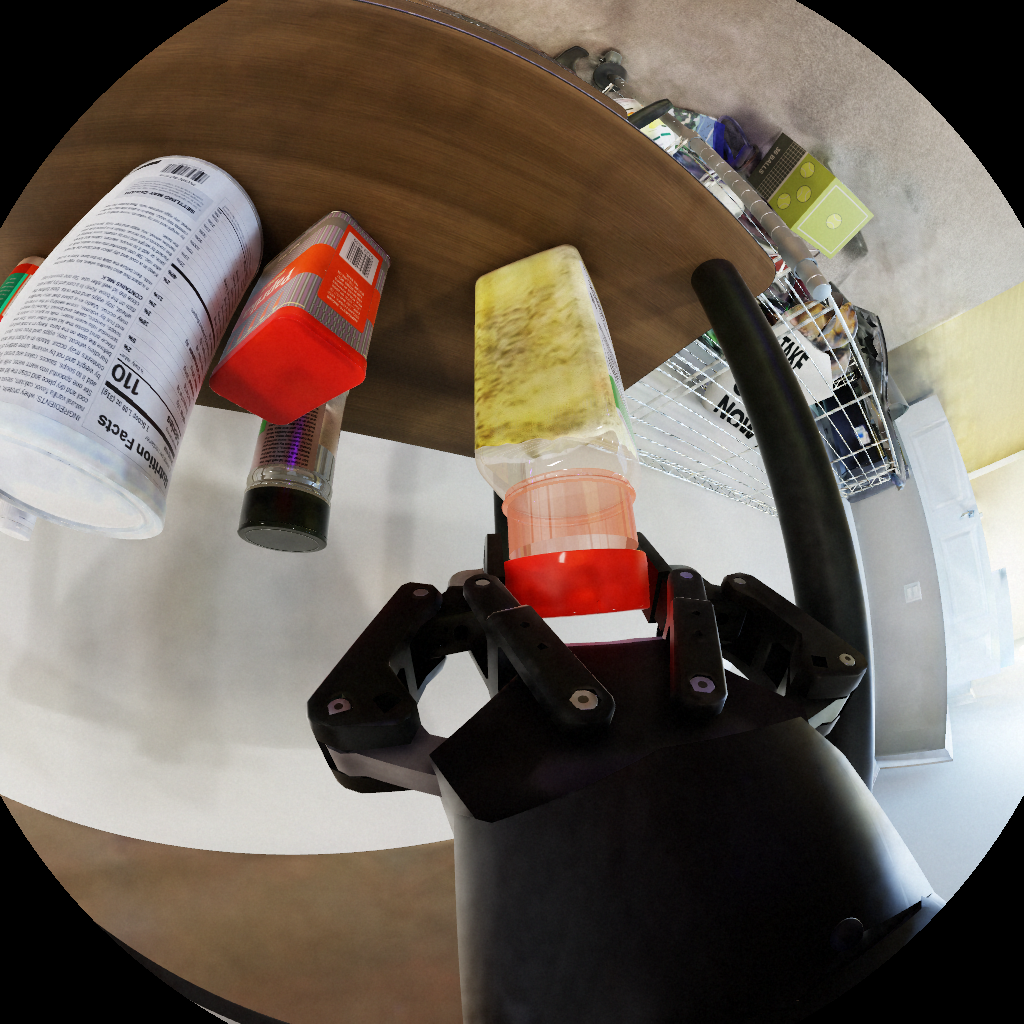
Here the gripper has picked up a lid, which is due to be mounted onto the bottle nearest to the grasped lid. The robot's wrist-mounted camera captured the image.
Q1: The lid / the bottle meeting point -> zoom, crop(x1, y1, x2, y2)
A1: crop(460, 440, 720, 700)
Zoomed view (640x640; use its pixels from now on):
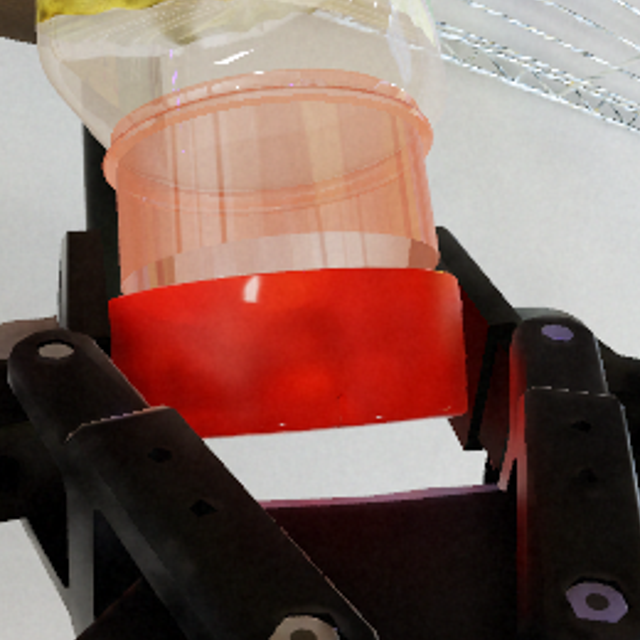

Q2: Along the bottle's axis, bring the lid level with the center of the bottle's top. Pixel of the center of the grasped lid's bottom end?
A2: (264, 170)

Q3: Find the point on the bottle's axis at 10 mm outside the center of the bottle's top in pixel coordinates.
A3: (275, 226)

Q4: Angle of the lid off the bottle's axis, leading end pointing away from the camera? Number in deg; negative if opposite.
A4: -5

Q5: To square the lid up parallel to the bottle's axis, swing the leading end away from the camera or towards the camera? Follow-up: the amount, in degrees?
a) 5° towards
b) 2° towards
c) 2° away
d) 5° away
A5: d

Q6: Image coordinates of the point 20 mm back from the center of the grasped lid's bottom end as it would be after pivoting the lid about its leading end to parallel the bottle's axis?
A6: (288, 430)

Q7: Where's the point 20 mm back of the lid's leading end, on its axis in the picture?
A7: (286, 431)

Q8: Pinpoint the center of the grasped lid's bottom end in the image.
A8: (277, 299)

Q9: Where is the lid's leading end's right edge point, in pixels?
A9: (455, 283)

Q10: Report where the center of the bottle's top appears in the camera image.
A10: (269, 165)

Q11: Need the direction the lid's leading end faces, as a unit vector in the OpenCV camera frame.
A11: [-0.05, -0.96, 0.26]

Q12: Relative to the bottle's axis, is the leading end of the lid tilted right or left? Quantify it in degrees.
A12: right, 1°

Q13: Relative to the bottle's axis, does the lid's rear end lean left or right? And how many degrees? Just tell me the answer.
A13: left, 1°

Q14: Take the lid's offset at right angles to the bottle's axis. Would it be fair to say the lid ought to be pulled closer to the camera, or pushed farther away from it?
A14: pulled

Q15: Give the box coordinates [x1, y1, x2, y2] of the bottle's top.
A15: [105, 95, 434, 217]
